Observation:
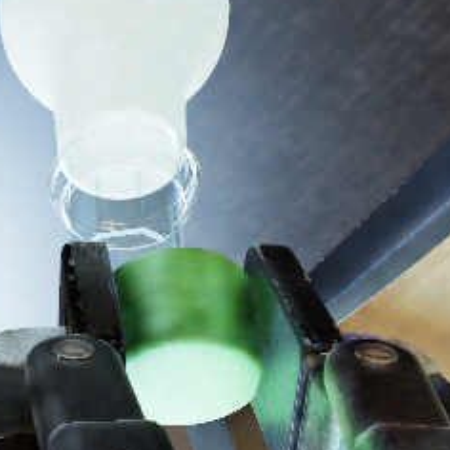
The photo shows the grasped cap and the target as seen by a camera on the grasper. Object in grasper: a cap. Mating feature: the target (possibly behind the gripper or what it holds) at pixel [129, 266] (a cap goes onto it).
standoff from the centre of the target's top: 10.2 mm
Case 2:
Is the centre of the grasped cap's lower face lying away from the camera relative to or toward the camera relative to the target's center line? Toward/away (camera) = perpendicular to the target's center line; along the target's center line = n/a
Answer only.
toward
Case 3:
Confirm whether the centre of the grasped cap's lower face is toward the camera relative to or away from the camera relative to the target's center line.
toward
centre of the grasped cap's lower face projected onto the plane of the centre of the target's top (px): [170, 248]
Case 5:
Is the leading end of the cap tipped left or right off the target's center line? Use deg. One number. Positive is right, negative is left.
0
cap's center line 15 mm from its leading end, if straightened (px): [181, 371]
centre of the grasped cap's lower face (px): [174, 295]
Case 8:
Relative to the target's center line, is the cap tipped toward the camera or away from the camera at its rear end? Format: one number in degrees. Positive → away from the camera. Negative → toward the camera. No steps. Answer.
0
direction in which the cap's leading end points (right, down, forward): [-0.02, -0.79, 0.61]
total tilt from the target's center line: 1 degree
